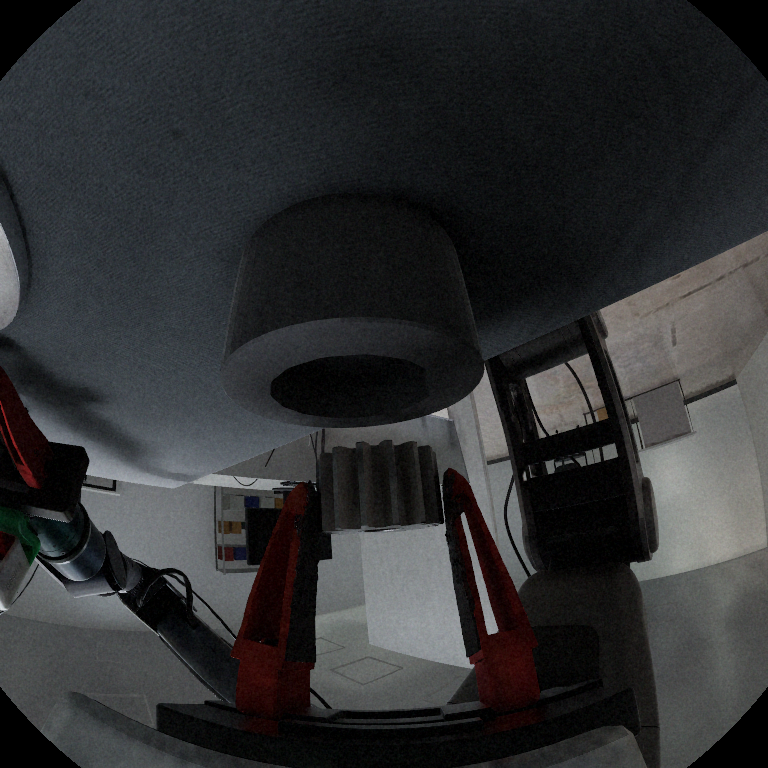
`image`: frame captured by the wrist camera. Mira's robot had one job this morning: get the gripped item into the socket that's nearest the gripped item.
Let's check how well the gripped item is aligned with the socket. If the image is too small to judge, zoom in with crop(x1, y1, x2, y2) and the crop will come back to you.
crop(200, 290, 540, 630)
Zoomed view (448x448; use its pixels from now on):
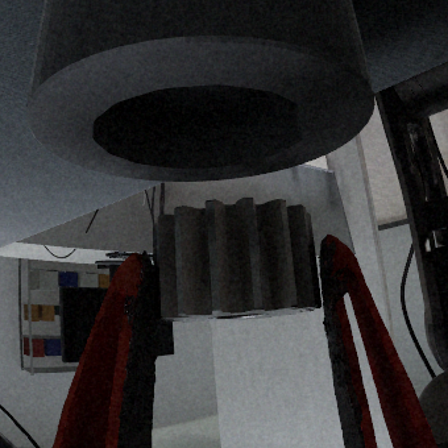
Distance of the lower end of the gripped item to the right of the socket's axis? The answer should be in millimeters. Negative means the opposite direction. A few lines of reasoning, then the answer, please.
Leading end at [231, 222], socket at [201, 136]
Gap along the axis ≈ 11.3 mm
Pushed straight in, it lands at [228, 182]
Its miss has a component of 23.8 px right
Scale that way ≈ 4.2 px/mm
Offset = 23.8 / 4.2 = 5.7 mm
Answer: 5.7
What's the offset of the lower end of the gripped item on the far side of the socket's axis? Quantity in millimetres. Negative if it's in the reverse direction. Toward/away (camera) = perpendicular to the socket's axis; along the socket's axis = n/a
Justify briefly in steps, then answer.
Leading end at [231, 222], socket at [201, 136]
Gap along the axis ≈ 11.3 mm
Pushed straight in, it lands at [228, 182]
Its miss has a component of 46.3 px to the far side
Scale that way ≈ 1.28 px/mm
Offset = 46.3 / 1.28 = 36.2 mm
Answer: 36.2
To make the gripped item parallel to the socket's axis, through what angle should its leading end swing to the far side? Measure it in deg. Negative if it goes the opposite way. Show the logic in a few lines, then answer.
If it were straight, the gripped item would be seen about 80° from end-on
It's seen about 75° from end-on
Its tail end leans 80 - 75 = 5° to the near side, so its leading end points to the far side
Answer: -5
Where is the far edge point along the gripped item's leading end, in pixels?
[231, 240]
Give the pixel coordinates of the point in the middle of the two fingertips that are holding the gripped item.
[234, 245]
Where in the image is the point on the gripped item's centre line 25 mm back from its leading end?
[238, 314]
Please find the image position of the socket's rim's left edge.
[95, 142]
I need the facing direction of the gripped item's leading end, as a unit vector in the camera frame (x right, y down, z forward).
[-0.08, -0.88, 0.47]
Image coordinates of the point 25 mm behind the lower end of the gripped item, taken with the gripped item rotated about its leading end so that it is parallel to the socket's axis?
[238, 314]
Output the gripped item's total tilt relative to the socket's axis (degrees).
5 deg
